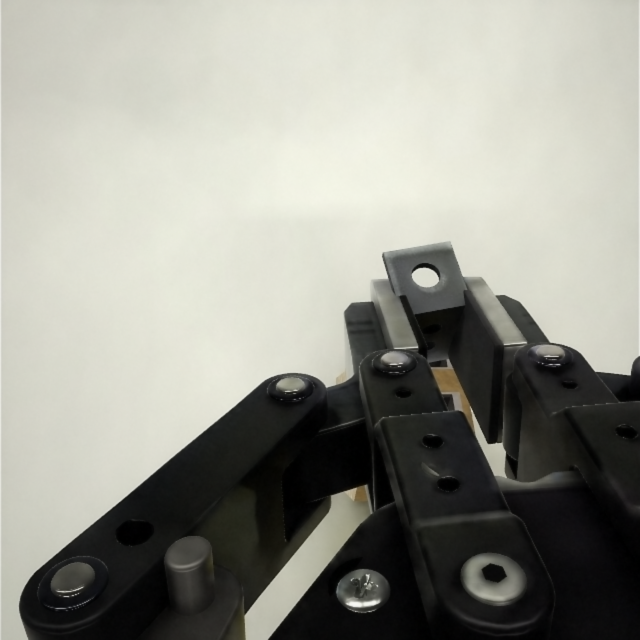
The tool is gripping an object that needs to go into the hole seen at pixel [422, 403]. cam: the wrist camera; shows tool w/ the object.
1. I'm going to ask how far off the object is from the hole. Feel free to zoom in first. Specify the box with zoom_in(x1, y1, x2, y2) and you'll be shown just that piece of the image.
zoom_in(280, 230, 560, 510)
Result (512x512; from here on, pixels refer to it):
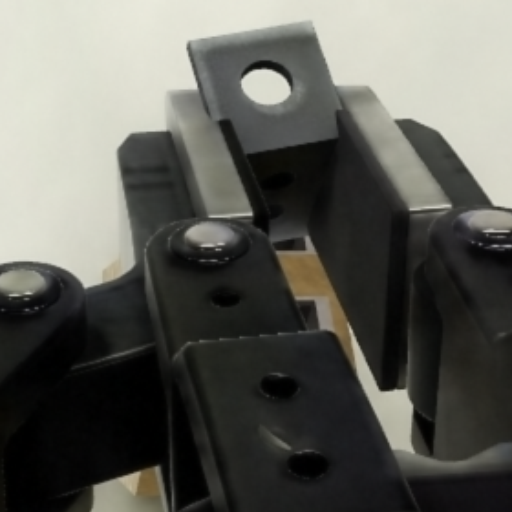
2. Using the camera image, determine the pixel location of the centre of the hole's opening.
x=259, y=316
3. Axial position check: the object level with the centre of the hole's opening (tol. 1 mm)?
no
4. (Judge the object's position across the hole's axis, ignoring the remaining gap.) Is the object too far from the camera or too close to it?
Too close to the camera, by 6.0 mm.
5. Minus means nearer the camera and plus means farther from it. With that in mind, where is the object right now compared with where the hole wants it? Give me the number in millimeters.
-6.0 mm
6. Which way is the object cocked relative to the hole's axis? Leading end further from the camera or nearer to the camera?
further
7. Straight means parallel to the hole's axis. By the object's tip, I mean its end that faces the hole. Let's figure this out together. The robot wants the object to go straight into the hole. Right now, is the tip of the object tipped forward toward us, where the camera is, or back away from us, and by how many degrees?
Back away from us, 7 degrees.
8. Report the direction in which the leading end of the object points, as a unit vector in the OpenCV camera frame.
[-0.01, 0.48, 0.88]
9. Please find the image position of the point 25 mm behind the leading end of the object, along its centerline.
x=282, y=142
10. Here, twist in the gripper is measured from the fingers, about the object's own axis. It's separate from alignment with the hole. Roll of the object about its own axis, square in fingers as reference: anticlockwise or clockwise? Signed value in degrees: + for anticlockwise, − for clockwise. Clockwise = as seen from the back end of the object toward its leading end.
8
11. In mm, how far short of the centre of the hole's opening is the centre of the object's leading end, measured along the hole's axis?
29.7 mm
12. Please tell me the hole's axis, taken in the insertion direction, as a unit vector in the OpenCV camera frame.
[-0.05, 0.58, 0.81]
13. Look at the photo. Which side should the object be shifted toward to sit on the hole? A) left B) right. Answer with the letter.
B
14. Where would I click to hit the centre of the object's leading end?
x=255, y=235
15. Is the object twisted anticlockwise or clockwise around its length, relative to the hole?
anticlockwise
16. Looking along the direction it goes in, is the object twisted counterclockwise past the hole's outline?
Yes.
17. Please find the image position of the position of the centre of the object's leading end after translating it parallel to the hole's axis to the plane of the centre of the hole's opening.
x=224, y=340
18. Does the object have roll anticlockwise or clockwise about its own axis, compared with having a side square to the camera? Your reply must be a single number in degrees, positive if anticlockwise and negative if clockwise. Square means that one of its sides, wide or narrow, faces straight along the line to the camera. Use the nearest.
30
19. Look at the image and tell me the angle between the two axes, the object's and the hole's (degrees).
7°
